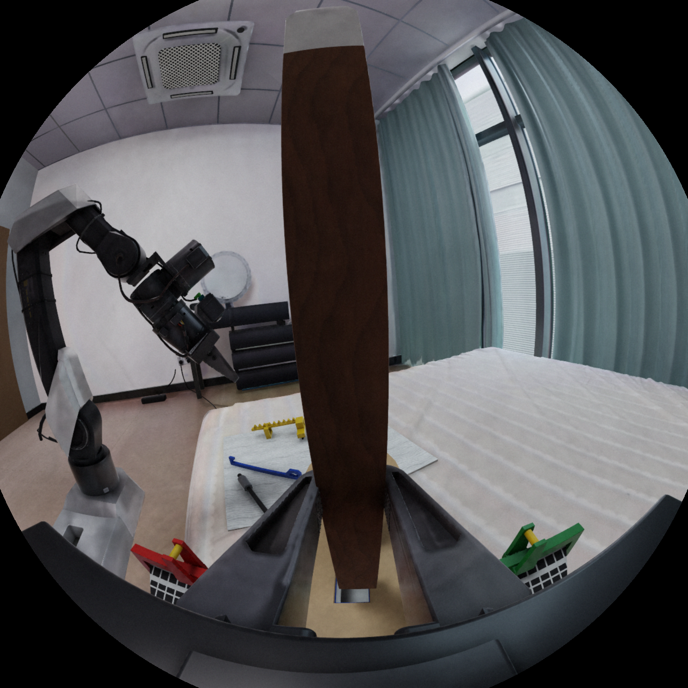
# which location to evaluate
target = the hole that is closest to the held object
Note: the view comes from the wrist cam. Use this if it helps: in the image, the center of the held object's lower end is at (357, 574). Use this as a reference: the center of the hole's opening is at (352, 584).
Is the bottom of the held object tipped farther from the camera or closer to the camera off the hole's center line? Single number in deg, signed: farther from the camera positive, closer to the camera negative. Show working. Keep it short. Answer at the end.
If it were straight, the held object would be seen about 28° from end-on
It's seen about 22° from end-on
Its rear end leans 28 - 22 = 6° closer to the camera, so its bottom points farther from the camera
Answer: 6
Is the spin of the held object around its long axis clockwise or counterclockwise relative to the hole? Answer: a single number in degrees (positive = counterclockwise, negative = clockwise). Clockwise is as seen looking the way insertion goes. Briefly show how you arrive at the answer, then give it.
Across its bottom, its midline runs from (340, 574) to (375, 574)
Matched to the hole, that would run from (340, 575) to (375, 574)
So it's rolled about 1° clockwise
Answer: -1
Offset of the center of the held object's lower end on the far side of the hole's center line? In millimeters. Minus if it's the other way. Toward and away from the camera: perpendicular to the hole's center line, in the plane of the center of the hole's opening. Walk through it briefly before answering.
Bottom at (357, 574), hole at (352, 584)
Gap along the axis ≈ 28.5 mm
Pushed straight in, it lands at (359, 591)
Its miss has a component of 7.7 px closer to the camera
Scale that way ≈ 1.12 px/mm
Offset = 7.7 / 1.12 = 6.9 mm
Answer: -6.9
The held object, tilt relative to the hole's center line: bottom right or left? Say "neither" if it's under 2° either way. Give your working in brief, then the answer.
Bottom at (357, 574)
50 mm back along its center line: (355, 539)
If it were straight, that would be at (353, 530)
The difference has a component of 1.1 px right
At about 2.06 px/mm, that's 1.1 / 2.06 = 0.5 mm
Its rear end leans asin(0.5 / 50) = 1° that way, so its bottom points left
Answer: neither
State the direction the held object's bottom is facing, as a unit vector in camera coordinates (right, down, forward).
[0.06, 0.96, 0.29]
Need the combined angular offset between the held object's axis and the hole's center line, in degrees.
7
